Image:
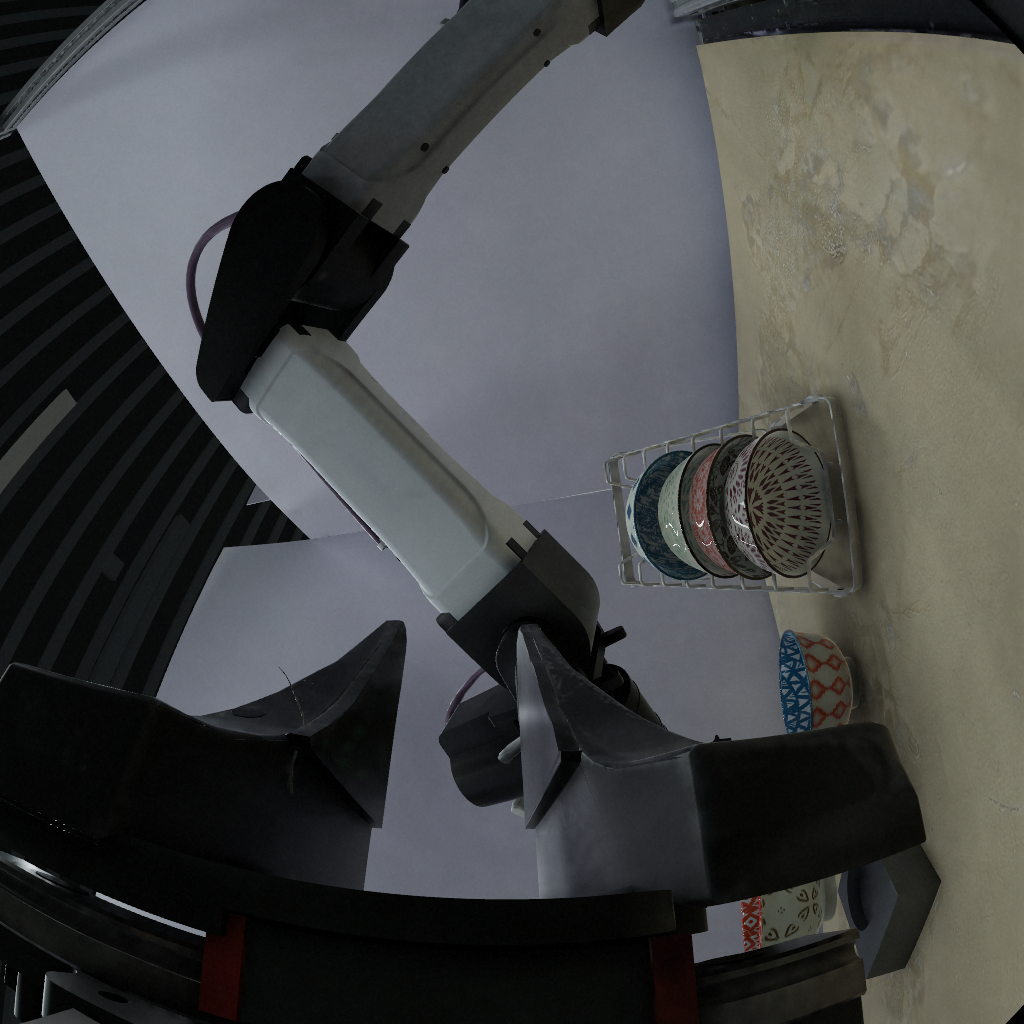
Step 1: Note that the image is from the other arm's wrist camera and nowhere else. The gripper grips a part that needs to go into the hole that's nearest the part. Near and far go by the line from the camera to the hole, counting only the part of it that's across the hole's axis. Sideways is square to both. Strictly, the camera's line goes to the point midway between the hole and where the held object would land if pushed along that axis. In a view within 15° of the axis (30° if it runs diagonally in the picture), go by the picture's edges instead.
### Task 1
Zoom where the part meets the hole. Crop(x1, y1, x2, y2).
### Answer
crop(690, 784, 930, 1024)
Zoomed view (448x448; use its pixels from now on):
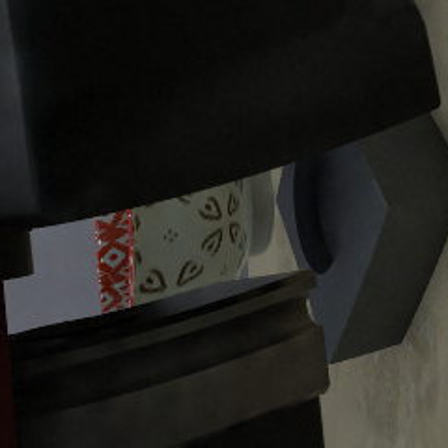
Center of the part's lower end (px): [258, 195]
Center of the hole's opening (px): [314, 206]
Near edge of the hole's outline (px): [337, 201]
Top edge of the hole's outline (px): [307, 138]
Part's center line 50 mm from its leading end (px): [132, 219]
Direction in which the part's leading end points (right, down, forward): [0.95, -0.16, -0.26]
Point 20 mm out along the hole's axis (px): [269, 217]
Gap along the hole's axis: 30.8 mm
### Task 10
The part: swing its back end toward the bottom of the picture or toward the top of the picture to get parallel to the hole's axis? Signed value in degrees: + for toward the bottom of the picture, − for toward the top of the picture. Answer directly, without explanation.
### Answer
+0.1
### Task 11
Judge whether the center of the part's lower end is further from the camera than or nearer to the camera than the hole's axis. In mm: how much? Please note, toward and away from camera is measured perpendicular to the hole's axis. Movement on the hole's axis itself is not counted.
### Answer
Hard to tell from this view: somewhere between 29.0 mm nearer and 18.0 mm nearer. A closer look or another angle would help.
